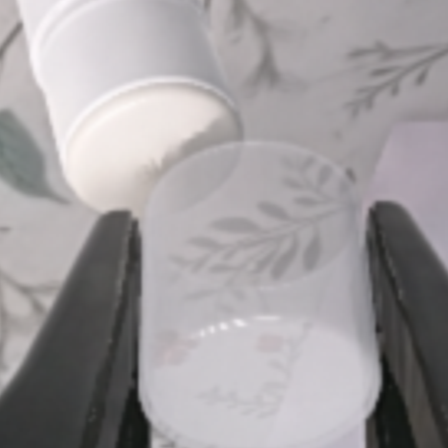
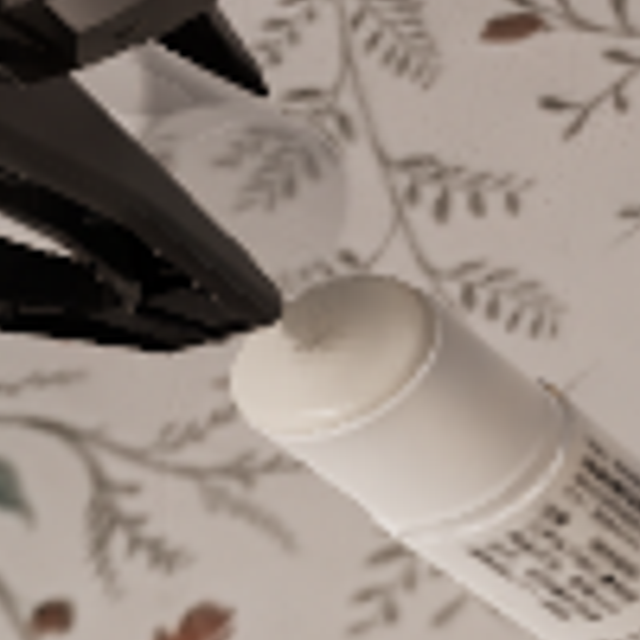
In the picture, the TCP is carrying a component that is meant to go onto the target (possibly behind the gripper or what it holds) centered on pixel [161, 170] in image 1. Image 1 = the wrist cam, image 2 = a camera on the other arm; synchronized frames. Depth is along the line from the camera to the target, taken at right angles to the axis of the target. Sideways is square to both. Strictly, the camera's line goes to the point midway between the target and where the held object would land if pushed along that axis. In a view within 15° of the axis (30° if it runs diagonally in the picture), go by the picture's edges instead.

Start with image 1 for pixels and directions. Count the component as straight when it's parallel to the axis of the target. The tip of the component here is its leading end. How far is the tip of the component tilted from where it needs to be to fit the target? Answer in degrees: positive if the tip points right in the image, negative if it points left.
+13°
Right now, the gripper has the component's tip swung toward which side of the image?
Right
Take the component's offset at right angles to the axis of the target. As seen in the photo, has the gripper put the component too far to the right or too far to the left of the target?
It has put it too far to the right.
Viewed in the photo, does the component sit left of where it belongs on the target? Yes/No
No
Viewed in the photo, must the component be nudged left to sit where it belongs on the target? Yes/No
Yes
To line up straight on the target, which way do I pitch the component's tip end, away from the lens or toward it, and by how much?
Toward the lens, 5°
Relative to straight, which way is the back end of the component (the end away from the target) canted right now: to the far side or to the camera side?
Camera side
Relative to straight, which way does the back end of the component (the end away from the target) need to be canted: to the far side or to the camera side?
Far side
